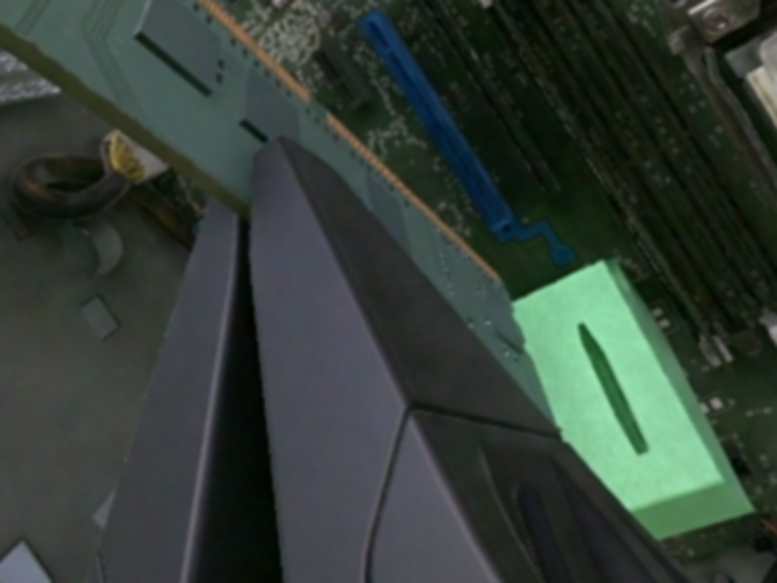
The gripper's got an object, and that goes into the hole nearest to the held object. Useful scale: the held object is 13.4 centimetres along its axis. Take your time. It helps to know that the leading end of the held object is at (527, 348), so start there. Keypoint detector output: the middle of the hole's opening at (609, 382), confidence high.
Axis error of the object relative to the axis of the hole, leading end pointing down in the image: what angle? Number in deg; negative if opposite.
1

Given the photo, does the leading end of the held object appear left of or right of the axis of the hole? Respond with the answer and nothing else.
Left

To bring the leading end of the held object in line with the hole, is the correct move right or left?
Right

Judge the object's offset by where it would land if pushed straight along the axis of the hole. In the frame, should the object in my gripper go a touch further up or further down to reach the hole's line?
up

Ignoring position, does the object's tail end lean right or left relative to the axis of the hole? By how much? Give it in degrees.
1° left
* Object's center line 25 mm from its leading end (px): (461, 292)
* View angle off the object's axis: 31°
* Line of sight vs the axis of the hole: 23°
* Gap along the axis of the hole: 44.2 mm
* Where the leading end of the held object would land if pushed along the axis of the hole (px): (606, 417)
